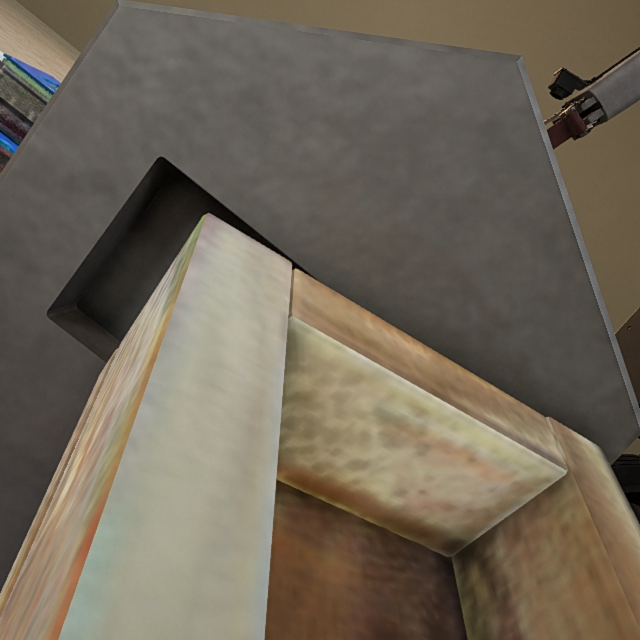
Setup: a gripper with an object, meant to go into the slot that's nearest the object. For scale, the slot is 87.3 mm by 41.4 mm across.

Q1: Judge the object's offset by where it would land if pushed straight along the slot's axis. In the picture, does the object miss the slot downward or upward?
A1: It misses downward in the picture.
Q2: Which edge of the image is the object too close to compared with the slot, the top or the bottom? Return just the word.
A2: bottom
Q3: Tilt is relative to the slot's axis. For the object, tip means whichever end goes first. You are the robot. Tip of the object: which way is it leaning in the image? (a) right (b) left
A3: b
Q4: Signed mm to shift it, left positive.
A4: 19 mm
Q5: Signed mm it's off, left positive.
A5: -19 mm
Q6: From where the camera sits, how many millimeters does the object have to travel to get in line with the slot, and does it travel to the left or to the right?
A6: 19 mm, to the left
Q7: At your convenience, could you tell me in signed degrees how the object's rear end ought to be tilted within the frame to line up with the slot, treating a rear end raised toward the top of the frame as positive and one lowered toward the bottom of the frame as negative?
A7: +26.3°
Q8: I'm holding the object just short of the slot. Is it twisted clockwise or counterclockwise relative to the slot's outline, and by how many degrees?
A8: Counterclockwise, 2.7 degrees.
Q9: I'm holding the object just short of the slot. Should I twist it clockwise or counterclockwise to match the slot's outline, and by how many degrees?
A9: Clockwise, 2.7 degrees.
